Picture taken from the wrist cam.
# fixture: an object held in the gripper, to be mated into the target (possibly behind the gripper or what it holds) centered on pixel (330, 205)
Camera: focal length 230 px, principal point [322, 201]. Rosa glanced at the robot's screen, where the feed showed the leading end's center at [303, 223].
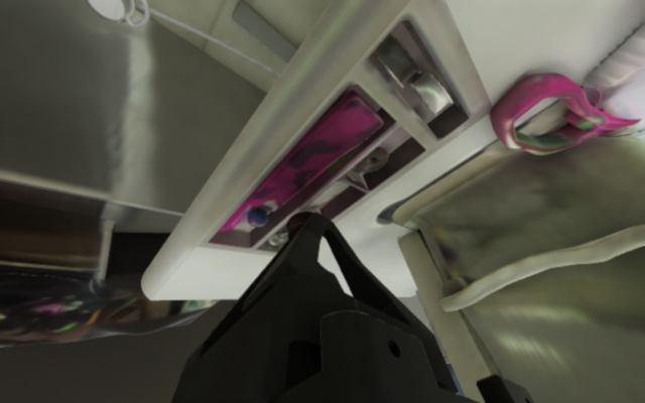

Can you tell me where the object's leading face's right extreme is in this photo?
[319, 219]
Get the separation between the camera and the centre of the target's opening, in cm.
15.8 cm
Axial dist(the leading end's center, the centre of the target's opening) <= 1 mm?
no
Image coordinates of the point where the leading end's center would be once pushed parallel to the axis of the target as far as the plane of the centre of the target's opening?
[299, 203]
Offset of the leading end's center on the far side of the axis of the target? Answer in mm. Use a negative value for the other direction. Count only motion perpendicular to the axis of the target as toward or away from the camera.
-11.0
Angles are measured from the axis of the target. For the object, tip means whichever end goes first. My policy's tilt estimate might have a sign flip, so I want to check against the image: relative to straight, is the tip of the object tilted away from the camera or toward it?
The tip is tilted away from the camera.
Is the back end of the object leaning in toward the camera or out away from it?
toward
